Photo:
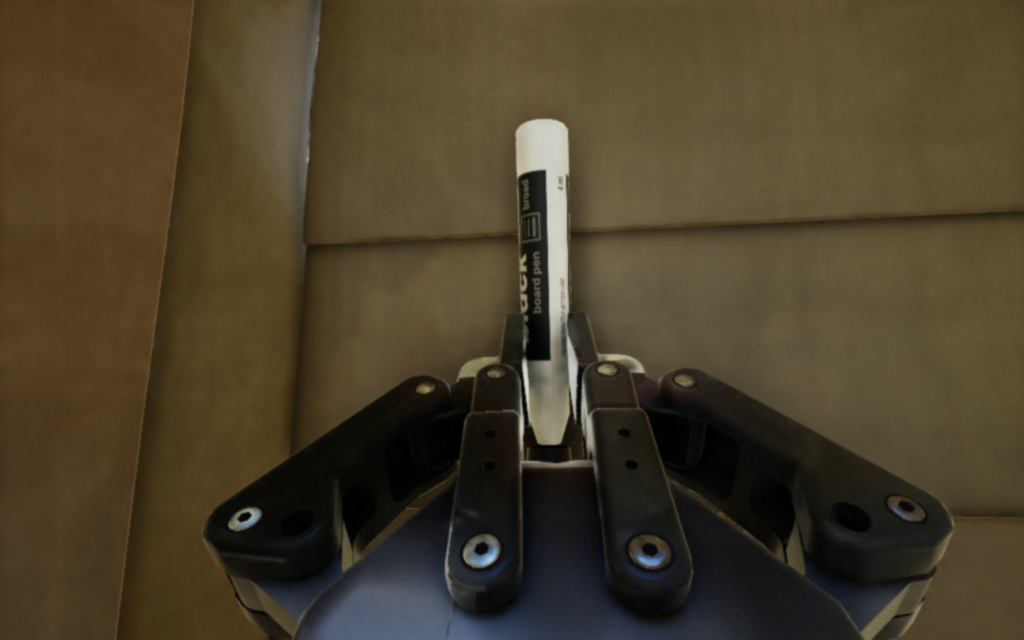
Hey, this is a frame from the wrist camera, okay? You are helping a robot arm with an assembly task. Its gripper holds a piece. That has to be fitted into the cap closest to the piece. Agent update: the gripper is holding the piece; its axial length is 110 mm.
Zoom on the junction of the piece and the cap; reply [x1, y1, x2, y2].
[470, 320, 630, 480]
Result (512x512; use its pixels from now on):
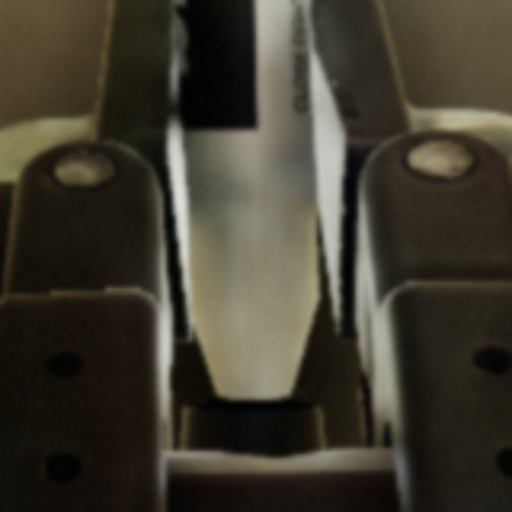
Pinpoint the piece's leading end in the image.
[253, 392]
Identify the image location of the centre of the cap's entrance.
[252, 408]
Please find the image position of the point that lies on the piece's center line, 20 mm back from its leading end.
[249, 205]
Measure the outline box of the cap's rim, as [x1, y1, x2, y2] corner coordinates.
[186, 403, 317, 414]
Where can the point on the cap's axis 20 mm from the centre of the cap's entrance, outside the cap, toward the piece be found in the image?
[248, 223]
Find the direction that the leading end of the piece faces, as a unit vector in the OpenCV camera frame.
[0.02, 1.00, -0.05]
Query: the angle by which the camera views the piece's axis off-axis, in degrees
78
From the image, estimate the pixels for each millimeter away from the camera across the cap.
0.8
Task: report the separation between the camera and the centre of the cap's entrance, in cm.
17.3 cm
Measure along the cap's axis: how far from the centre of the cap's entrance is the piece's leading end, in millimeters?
1.9 mm
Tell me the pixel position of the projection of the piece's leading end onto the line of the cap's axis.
[251, 390]
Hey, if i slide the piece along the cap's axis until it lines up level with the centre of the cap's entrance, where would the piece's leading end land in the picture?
[254, 410]
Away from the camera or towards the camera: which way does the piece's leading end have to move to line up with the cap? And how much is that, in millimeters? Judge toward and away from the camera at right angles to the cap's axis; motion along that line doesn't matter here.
Unclear from this view: somewhere between 10.0 mm towards and 7.0 mm away. A closer look or another angle would help.
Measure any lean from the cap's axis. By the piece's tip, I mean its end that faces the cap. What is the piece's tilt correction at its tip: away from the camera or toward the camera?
The tip needs 8° toward the camera.
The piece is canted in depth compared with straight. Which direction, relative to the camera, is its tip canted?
Away from the camera
